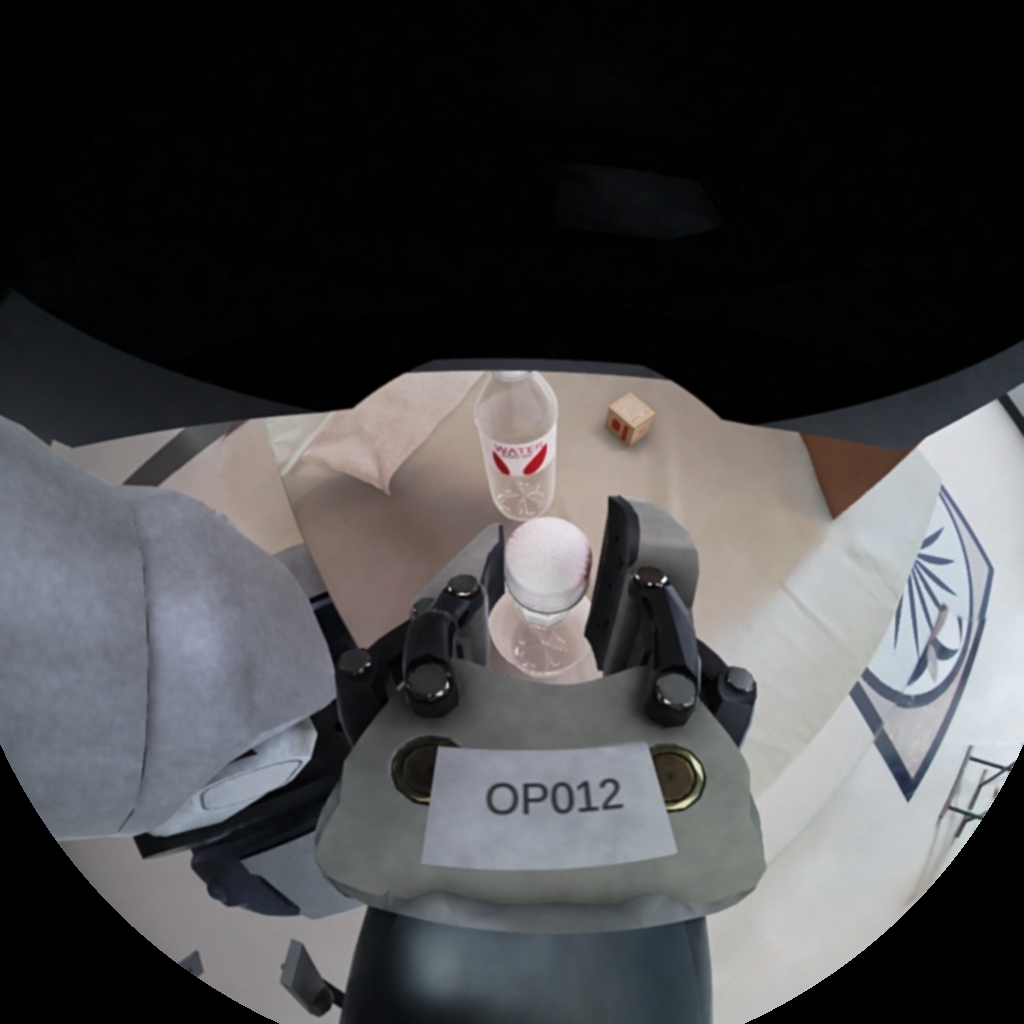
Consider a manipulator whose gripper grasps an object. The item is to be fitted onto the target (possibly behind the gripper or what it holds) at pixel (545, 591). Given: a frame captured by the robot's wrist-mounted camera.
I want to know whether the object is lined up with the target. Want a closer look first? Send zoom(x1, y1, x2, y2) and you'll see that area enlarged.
zoom(480, 510, 620, 650)
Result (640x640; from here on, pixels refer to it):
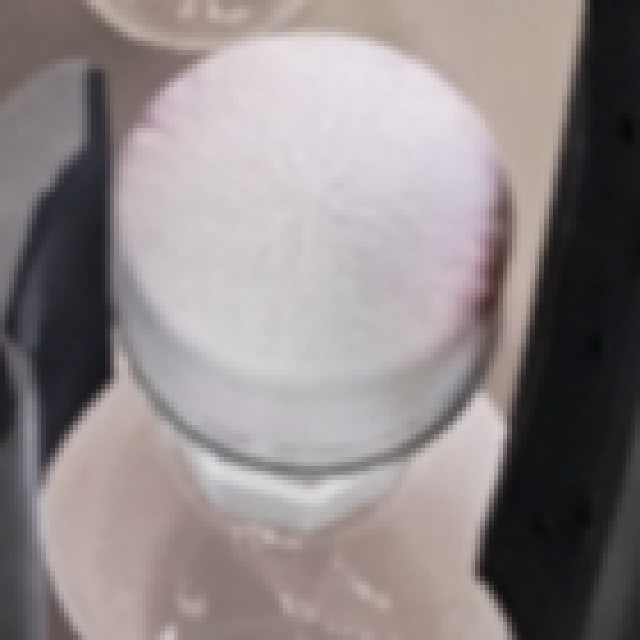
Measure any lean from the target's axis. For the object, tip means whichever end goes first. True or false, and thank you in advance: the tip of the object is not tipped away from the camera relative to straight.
True
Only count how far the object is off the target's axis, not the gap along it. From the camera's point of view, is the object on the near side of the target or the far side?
The near side.
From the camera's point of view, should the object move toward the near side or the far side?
Toward the far side.
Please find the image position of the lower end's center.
[308, 298]
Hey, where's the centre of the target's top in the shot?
[298, 371]
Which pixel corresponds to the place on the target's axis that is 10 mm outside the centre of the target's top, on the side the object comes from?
[301, 343]
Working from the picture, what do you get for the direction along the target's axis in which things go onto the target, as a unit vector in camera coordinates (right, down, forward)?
[0.05, 0.45, 0.89]
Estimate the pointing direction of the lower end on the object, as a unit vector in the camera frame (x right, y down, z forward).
[0.04, 0.54, 0.84]
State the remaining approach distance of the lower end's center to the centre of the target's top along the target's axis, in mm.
27 mm
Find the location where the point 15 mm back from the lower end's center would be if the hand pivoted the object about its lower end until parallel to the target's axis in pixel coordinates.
[315, 239]
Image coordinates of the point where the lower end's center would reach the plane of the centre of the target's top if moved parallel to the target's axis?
[298, 380]
